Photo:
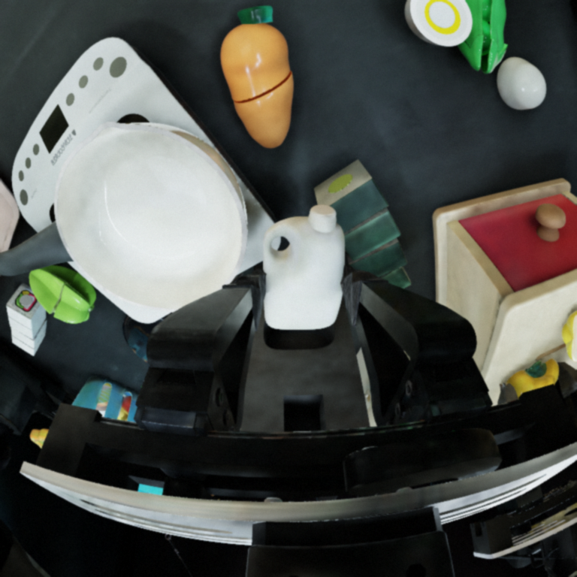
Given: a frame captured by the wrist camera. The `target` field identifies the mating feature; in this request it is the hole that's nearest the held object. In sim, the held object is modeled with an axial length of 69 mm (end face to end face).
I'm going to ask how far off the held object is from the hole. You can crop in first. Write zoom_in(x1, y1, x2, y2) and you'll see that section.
zoom_in(170, 150, 430, 410)
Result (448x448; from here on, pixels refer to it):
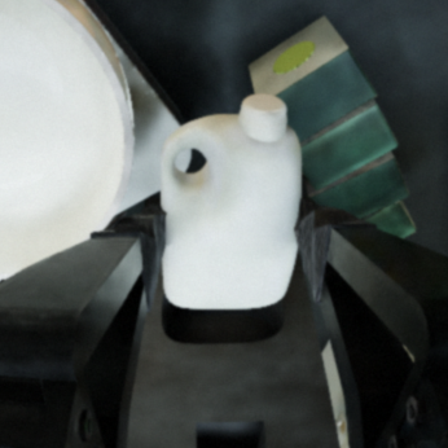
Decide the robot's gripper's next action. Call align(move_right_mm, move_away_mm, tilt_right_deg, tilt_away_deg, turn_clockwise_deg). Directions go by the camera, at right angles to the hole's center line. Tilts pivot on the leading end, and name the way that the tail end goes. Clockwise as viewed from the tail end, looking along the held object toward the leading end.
align(0.0, 1.8, -1, 2, 0)
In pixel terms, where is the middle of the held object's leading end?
[225, 279]
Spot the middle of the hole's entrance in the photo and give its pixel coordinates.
[223, 311]
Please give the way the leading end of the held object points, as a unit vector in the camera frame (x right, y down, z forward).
[-0.03, 0.72, 0.69]
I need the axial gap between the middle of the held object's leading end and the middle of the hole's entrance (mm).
18.7 mm
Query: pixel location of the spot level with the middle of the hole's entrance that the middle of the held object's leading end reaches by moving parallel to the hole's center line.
[222, 314]
